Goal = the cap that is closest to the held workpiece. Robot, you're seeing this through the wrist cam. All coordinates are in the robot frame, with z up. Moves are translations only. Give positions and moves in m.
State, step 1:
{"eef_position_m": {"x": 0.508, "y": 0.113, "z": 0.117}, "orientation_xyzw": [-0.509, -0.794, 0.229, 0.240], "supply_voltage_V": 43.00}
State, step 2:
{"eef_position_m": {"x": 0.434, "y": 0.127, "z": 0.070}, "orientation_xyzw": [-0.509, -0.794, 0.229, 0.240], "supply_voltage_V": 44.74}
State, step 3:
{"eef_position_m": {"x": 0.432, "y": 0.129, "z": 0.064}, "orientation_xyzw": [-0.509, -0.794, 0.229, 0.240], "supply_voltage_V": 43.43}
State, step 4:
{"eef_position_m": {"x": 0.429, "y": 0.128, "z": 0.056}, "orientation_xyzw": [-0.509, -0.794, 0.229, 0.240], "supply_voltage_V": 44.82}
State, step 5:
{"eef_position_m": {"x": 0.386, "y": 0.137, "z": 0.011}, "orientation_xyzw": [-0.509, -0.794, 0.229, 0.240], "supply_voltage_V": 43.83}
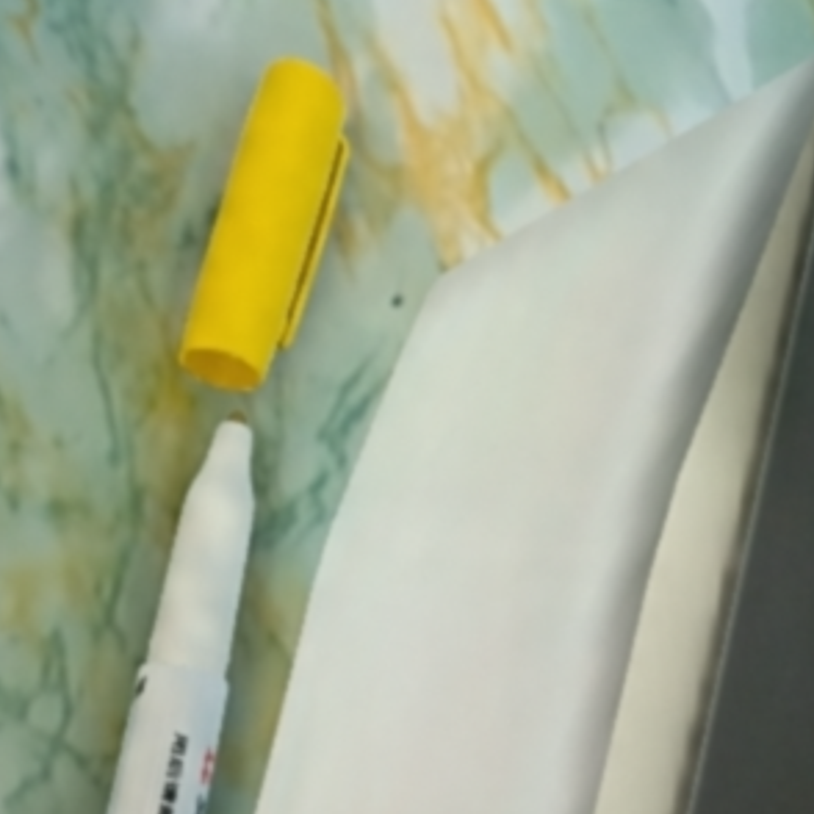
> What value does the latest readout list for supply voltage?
43.83 V
